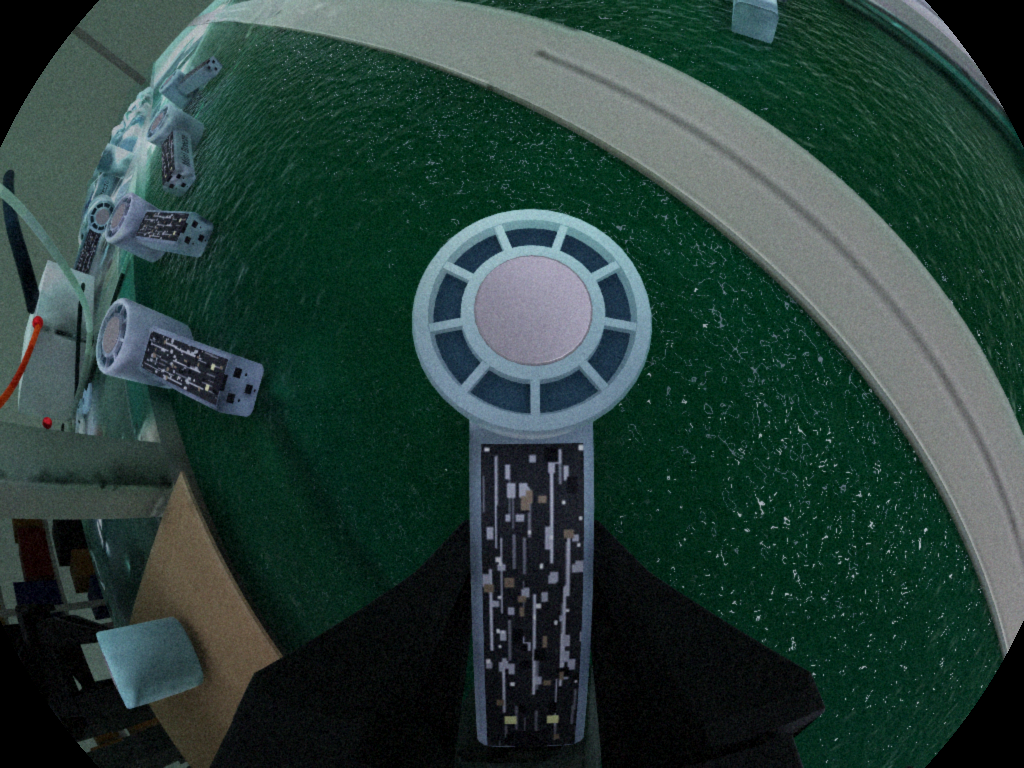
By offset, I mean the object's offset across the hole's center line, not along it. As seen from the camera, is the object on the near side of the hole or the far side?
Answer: near
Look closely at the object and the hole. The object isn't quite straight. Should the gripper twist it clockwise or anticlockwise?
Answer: clockwise
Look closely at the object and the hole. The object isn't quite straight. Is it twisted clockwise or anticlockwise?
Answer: anticlockwise
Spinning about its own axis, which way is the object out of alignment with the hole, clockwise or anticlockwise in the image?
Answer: It's out anticlockwise.
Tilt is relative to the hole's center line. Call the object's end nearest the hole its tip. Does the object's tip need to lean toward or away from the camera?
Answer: It needs to lean toward the camera.
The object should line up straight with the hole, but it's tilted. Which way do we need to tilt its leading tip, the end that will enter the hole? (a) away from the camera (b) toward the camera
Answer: b
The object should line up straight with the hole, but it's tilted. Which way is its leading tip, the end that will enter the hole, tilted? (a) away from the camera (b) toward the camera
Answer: a
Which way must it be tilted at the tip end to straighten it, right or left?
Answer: right
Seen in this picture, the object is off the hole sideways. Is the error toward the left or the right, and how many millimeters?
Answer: Toward the right, 6 mm
